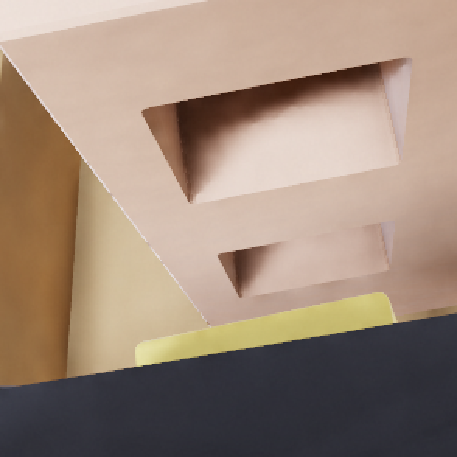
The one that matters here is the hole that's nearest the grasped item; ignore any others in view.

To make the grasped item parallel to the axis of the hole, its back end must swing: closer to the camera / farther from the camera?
Farther
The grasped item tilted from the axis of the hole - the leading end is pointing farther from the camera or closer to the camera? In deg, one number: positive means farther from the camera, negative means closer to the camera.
5
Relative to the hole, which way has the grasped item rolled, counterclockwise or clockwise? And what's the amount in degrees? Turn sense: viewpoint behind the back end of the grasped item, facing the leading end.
Counterclockwise, 7 degrees
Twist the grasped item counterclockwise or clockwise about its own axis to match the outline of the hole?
Clockwise
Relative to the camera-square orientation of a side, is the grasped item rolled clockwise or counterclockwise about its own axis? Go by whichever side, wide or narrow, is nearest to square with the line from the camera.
Counterclockwise
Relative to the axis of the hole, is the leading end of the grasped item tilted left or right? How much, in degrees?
Right, 1 degree
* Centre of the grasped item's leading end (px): (284, 349)
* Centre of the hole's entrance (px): (286, 140)
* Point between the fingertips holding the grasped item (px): (294, 417)
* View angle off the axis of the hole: 65 degrees
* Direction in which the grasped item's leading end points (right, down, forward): [-0.14, -0.92, 0.37]
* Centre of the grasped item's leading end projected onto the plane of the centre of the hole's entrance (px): (249, 146)
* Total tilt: 5 degrees
